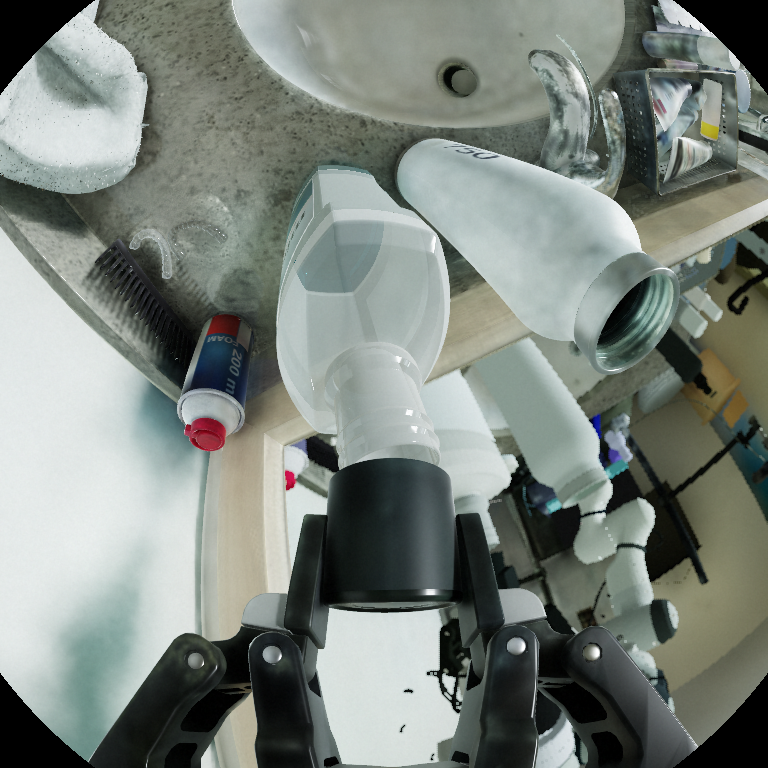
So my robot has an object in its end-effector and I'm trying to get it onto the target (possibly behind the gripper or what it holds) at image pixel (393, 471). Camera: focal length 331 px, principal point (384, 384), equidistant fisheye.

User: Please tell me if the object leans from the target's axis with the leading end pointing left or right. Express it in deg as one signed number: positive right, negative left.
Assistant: 11

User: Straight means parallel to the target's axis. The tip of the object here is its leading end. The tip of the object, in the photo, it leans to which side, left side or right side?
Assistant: right

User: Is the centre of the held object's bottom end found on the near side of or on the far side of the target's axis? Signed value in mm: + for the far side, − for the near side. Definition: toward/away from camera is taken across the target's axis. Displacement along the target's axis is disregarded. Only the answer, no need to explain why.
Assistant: 2

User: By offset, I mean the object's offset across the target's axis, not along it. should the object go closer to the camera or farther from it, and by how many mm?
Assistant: closer to the camera, 2 mm
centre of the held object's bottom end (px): (390, 487)
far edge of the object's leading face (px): (395, 510)
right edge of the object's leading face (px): (451, 482)
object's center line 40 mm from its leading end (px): (392, 605)
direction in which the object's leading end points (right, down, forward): [-0.01, -0.72, 0.69]
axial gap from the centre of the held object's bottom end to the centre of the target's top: 5 mm
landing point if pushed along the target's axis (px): (387, 475)
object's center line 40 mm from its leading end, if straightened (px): (418, 602)
